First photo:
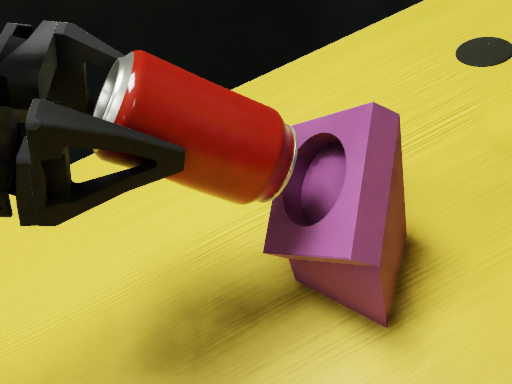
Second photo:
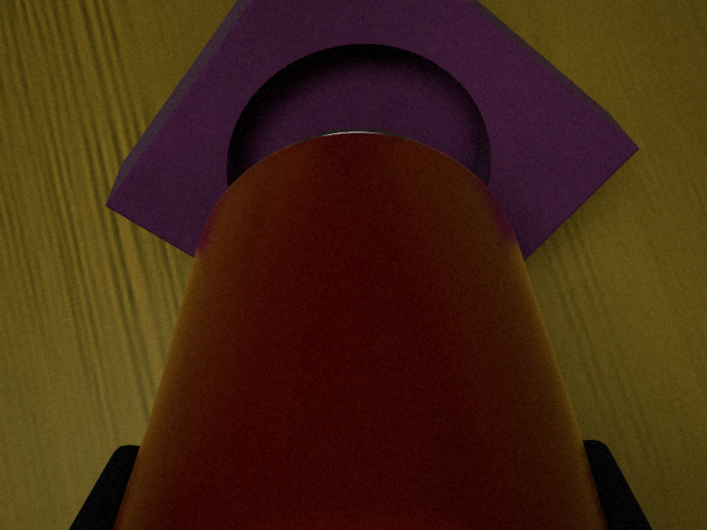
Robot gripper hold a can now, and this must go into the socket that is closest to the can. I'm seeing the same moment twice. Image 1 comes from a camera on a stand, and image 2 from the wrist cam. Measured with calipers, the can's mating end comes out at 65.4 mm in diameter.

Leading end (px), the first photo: (274, 163)
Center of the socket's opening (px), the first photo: (312, 179)
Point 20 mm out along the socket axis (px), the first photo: (289, 171)
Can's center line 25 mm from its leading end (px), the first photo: (242, 151)
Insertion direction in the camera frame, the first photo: [0.83, 0.25, 0.51]
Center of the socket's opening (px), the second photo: (360, 174)
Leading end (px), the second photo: (356, 238)
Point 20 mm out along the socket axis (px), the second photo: (366, 212)
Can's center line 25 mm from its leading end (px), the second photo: (356, 304)
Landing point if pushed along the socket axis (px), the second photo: (347, 176)
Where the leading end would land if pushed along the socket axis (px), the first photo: (310, 176)
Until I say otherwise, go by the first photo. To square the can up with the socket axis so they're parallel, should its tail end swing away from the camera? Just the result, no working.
No
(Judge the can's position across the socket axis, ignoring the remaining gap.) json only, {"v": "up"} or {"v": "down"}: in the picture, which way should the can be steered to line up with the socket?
{"v": "down"}
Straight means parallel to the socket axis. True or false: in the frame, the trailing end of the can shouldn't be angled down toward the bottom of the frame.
False
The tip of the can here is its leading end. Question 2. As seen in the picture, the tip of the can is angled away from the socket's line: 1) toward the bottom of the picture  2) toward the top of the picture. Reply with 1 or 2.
1
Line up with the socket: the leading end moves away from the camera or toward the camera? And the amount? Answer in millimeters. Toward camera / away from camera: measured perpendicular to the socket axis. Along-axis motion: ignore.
Toward, 2.8 mm
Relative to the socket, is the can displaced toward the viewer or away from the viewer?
Away from the viewer
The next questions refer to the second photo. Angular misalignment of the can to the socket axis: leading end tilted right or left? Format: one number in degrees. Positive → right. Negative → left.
+4
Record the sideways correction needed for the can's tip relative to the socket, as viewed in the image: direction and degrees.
Left, 4°
